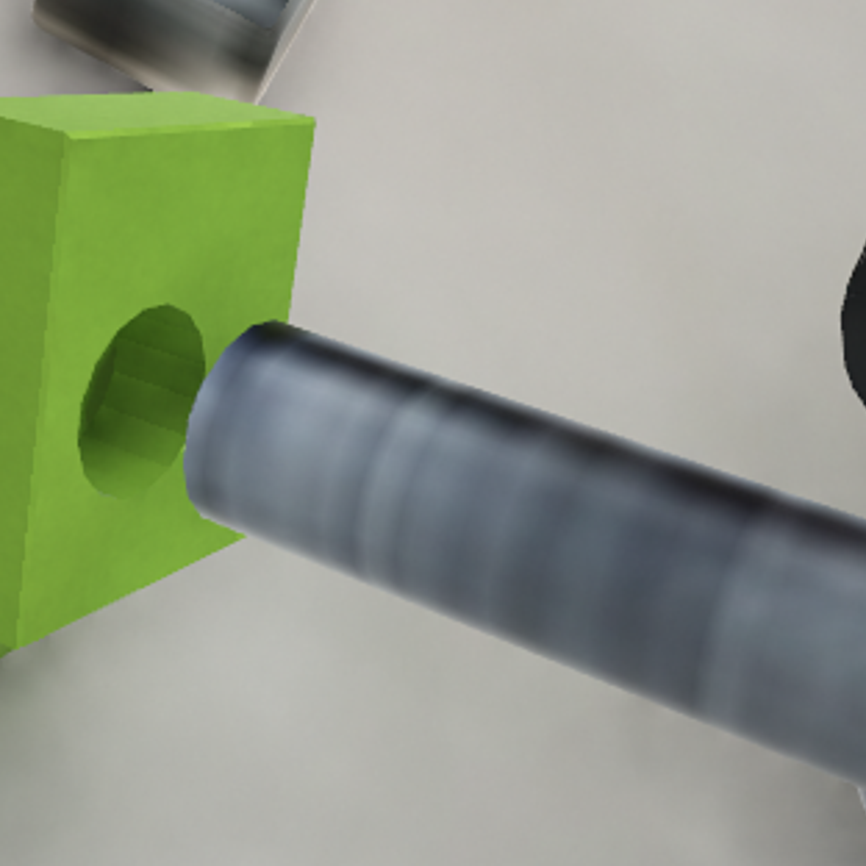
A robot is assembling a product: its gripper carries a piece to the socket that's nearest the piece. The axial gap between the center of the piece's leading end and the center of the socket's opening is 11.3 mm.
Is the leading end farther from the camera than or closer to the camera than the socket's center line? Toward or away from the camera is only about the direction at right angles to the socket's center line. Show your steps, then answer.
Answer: Leading end at [230, 414], socket at [145, 402]
Gap along the axis ≈ 11.3 mm
Pushed straight in, it lands at [133, 381]
Its miss has a component of 17.7 px closer to the camera
Scale that way ≈ 5.83 px/mm
Offset = 17.7 / 5.83 = 3.0 mm
So: closer

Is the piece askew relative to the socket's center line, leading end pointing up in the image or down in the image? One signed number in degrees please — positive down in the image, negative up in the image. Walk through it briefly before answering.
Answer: Leading end at [230, 414]
50 mm back along its center line: [776, 618]
If it were straight, that would be at [780, 605]
The difference has a component of 13.6 px down in the image
At about 13.6 px/mm, that's 13.6 / 13.6 = 1.0 mm
Its rear end leans asin(1.0 / 50) = 1° that way, so its leading end points up in the image
So: -1

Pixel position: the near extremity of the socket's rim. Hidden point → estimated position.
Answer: [87, 382]

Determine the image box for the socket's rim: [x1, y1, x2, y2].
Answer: [77, 305, 205, 498]

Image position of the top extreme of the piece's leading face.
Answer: [263, 323]

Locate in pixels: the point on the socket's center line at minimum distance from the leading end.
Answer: [240, 436]
